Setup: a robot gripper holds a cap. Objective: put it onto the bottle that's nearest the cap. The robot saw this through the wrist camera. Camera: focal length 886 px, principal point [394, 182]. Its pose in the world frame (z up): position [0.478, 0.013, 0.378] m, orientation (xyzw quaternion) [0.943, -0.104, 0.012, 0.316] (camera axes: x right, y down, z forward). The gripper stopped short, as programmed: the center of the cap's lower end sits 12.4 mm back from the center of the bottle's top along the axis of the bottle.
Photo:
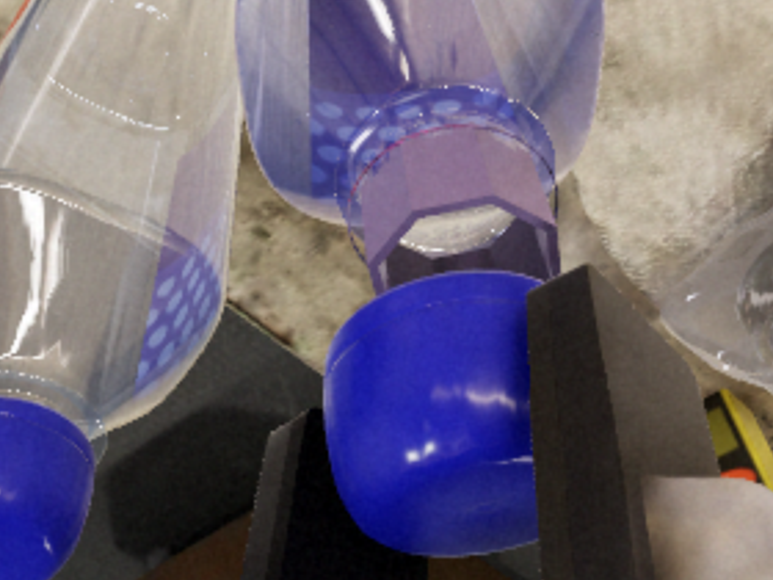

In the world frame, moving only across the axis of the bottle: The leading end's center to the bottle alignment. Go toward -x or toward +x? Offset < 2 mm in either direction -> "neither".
+x
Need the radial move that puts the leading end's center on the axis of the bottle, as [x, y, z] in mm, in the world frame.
[3.3, -1.0, 0.0]
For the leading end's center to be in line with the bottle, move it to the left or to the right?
Right
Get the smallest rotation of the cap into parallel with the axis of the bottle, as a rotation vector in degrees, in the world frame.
[-11, 0, 0]
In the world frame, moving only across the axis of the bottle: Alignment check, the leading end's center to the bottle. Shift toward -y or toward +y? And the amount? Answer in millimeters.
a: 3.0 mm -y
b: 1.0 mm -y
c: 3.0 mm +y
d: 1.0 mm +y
b
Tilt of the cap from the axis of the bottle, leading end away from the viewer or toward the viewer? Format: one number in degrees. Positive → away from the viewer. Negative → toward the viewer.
-11
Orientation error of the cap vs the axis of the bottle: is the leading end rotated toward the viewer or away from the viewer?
Toward
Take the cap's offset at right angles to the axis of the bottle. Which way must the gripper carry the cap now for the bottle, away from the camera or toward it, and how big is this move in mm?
Away from the camera, 1.0 mm.
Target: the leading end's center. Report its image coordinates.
[454, 344]
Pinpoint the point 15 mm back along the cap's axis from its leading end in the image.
[476, 462]
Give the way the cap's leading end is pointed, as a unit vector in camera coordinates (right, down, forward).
[-0.12, -0.73, 0.68]
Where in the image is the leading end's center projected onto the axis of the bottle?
[482, 344]
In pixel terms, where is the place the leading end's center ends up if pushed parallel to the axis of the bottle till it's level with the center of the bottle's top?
[440, 274]
